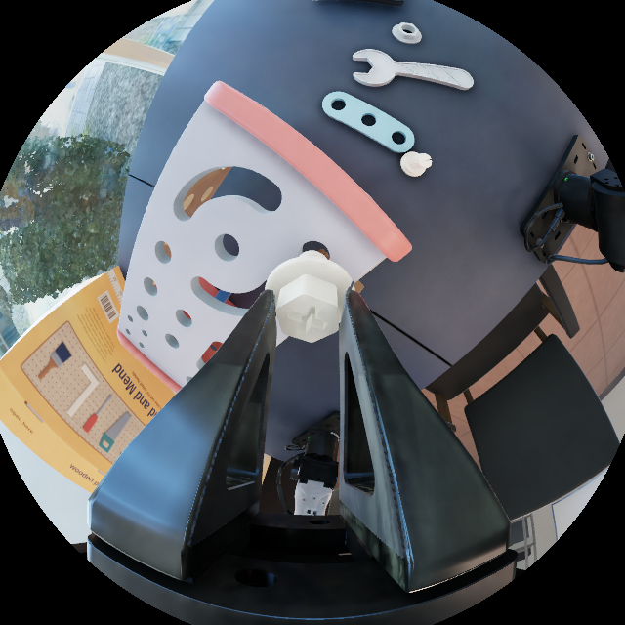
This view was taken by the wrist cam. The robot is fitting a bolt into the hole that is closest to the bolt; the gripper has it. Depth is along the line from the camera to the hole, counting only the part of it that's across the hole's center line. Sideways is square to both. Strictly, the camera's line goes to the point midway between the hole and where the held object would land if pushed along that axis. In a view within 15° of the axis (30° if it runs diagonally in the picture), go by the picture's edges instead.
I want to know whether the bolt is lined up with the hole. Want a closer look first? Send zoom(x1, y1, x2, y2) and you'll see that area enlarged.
zoom(240, 200, 390, 350)
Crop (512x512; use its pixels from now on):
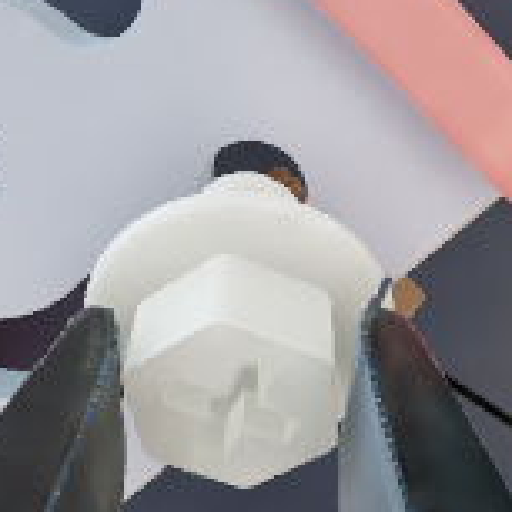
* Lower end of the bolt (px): (244, 211)
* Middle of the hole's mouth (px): (252, 193)
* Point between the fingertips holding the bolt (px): (238, 347)
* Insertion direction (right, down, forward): [0.18, -0.52, 0.83]
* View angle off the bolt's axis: 29.9 degrees
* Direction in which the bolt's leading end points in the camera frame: [0.04, -0.67, 0.74]
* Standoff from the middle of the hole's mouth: 6.3 mm
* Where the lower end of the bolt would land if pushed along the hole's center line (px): (253, 196)

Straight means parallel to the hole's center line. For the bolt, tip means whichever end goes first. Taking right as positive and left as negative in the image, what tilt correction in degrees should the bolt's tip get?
12.2°

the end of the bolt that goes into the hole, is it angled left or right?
left

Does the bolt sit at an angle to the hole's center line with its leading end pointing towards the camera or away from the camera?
Towards

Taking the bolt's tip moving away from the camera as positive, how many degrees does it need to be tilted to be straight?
5.2°
